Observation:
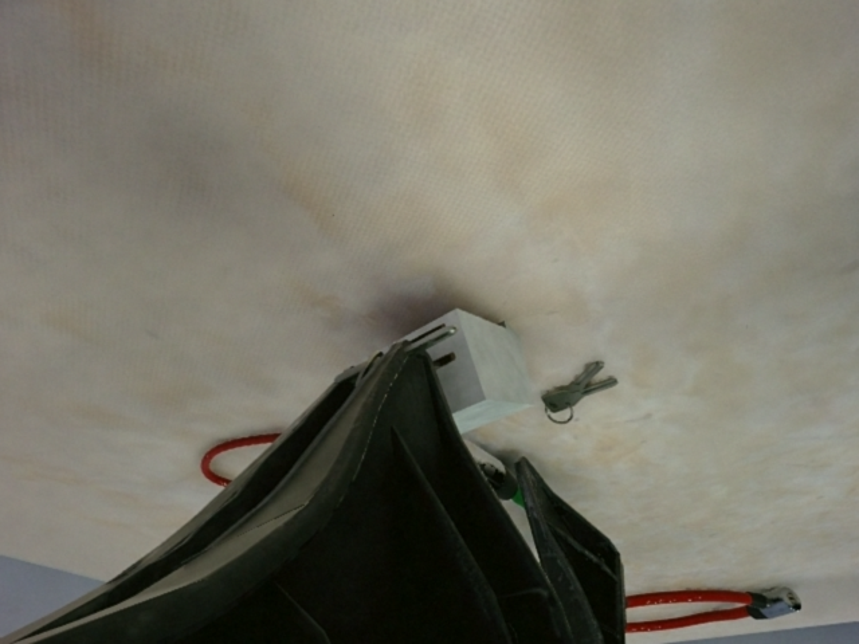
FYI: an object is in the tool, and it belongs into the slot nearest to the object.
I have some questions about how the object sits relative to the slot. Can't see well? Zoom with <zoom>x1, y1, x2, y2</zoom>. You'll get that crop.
<zoom>300, 250, 480, 430</zoom>
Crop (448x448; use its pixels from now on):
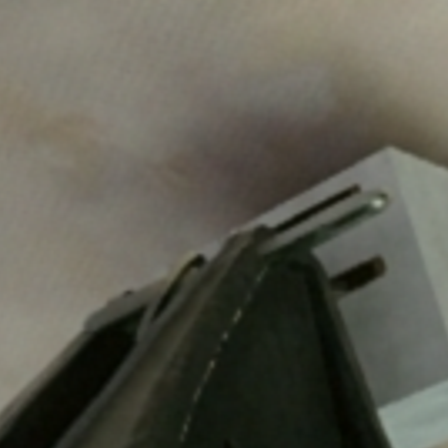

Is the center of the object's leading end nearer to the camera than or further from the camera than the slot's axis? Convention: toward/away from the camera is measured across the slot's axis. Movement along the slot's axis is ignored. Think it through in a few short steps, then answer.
Leading end at x=338, y=294, slot at x=325, y=292
Gap along the axis ≈ 1.0 mm
Pushed straight in, it lands at x=342, y=295
Its miss has a component of 17.0 px nearer to the camera
Scale that way ≈ 5.69 px/mm
Offset = 17.0 / 5.69 = 3.0 mm
Answer: Nearer

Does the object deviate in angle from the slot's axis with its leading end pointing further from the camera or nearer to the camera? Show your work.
If it were straight, the object would be seen about 34° from end-on
It's seen about 30° from end-on
Its tail end leans 34 - 30 = 4° nearer to the camera, so its leading end points further from the camera
Answer: Further

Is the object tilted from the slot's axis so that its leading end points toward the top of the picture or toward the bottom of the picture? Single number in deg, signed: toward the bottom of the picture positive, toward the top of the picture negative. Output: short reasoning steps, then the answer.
Leading end at x=338, y=294
30 mm back along its center line: x=214, y=292
If it were straight, that would be at x=206, y=268
The difference has a component of 21.9 px toward the bottom of the picture
At about 8.15 px/mm, that's 21.9 / 8.15 = 2.7 mm
Its tail end leans asin(2.7 / 30) = 5° that way, so its leading end points toward the top of the picture
Answer: -5

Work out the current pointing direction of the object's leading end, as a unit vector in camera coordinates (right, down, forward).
[0.52, 0.09, 0.85]

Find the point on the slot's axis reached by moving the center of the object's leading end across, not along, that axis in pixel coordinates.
x=321, y=291
